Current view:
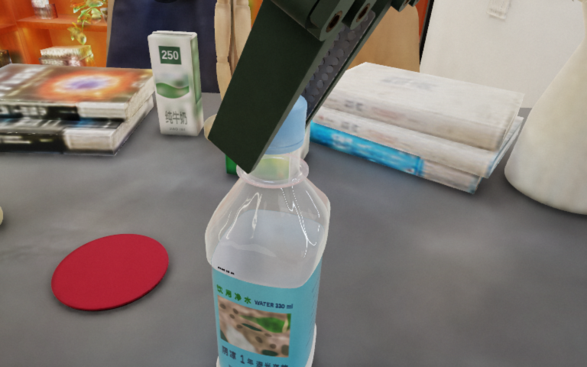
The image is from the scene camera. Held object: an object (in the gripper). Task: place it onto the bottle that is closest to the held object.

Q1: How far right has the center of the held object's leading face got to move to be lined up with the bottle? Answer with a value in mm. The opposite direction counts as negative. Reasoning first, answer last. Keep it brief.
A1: Leading end at (269, 138), bottle at (272, 166)
Gap along the axis ≈ 13.9 mm
Pushed straight on, it lands at (268, 165)
Its miss has a component of 4.3 px left
Scale that way ≈ 2.15 px/mm
Offset = 4.3 / 2.15 = 2.0 mm
So: 2.0
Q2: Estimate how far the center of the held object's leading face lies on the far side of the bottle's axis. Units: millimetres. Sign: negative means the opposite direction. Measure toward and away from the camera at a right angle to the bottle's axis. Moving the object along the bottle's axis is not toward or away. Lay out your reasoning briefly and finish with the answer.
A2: Leading end at (269, 138), bottle at (272, 166)
Gap along the axis ≈ 13.9 mm
Pushed straight on, it lands at (268, 165)
Its miss has a component of 1.2 px to the far side
Scale that way ≈ 1.03 px/mm
Offset = 1.2 / 1.03 = 1.2 mm
So: 1.2
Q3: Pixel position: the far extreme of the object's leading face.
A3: (269, 123)
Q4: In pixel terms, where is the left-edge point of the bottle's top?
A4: (236, 166)
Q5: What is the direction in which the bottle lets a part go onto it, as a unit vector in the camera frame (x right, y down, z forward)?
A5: [-0.05, 0.85, 0.52]
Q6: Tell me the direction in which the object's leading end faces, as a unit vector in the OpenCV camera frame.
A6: [-0.09, 0.84, 0.54]
